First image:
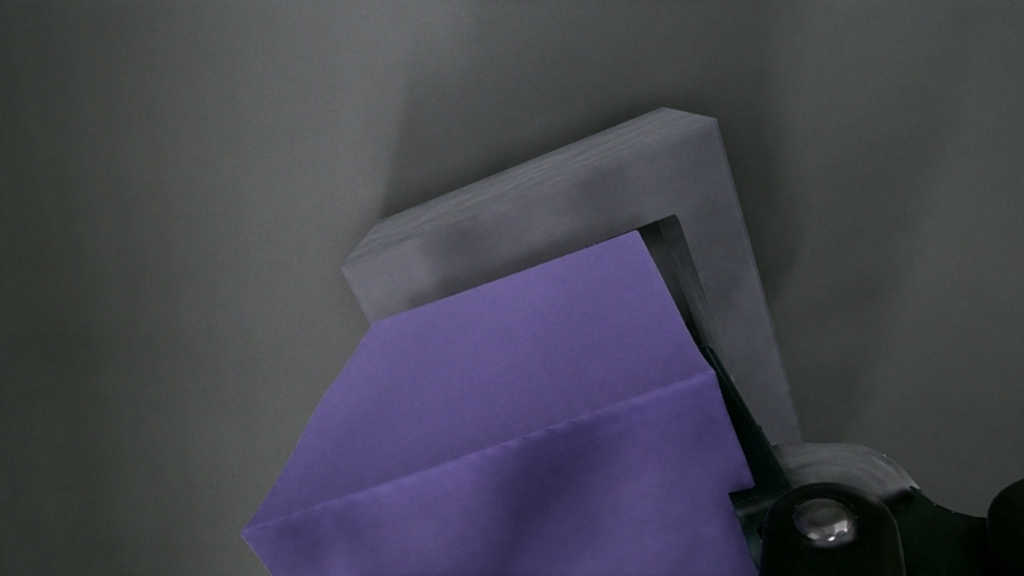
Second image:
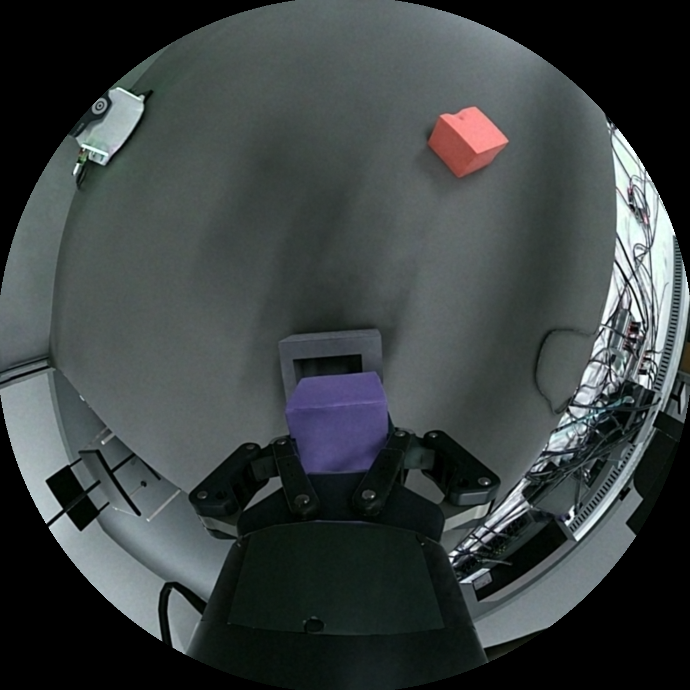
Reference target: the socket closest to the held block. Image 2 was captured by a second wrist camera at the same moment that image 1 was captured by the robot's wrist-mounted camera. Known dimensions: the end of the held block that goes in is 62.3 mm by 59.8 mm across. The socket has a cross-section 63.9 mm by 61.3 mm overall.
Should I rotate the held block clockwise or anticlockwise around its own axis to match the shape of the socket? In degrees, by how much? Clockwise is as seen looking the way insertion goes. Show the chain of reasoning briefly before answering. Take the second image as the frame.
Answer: Across its leading end, its midline runs from x=305, y=408 to x=376, y=403
Matched to the socket, that would run from x=305, y=408 to x=376, y=402
So it's rolled about 0°
Answer: 0°
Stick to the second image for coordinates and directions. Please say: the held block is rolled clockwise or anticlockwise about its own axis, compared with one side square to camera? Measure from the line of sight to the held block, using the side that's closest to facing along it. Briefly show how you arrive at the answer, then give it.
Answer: Across its leading end, its midline runs from x=305, y=408 to x=376, y=403
Square to the camera, that would run from x=305, y=405 to x=376, y=405
So it's rolled about 5° anticlockwise
Answer: Anticlockwise
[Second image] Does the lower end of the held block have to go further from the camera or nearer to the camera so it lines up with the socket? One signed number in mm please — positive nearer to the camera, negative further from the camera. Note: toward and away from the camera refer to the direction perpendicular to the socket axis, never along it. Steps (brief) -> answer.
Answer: The second image: leading end at x=341, y=406, socket at x=329, y=388
The first image: leading end at x=549, y=393, socket at x=596, y=362
Let g be the gap along the axis, d the offset away from the second image's camera, and s the offset to the right in the second image
s ≈ 13.7 mm
In the second image it looks 11.4 mm out along the axis: 0.38 g + 0.92 d - 0.07 s = 11.4
In the first image it looks 3.4 mm out along the axis: 0.46 g - 0.85 d - 0.25 s = 3.4
Solving: g = 22.5 mm, d = 4.1 mm
Answer: 4.1
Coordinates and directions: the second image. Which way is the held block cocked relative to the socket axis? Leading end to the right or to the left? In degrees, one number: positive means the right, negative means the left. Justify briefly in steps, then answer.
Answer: Leading end at x=341, y=406
50 mm back along its center line: x=341, y=438
If it were straight, that would be at x=334, y=437
The difference has a component of 6.3 px to the right
At about 1.5 px/mm, that's 6.3 / 1.5 = 4.2 mm
Its tail end leans asin(4.2 / 50) = 5° that way, so its leading end points to the left
Answer: -5
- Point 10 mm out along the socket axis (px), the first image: x=602, y=380
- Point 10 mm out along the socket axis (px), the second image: x=328, y=392
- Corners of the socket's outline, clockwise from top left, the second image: x=292, y=358, x=361, y=354, x=365, y=415, x=301, y=417
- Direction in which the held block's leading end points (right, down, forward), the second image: [-0.02, -0.20, 0.98]
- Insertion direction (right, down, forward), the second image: [0.07, -0.19, 0.98]
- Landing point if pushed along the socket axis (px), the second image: x=343, y=395
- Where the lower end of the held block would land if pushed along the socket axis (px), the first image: x=543, y=350
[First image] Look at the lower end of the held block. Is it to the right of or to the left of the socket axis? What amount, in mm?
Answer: Left, 12.6 mm
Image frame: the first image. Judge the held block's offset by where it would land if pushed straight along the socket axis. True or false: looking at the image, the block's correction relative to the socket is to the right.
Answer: True
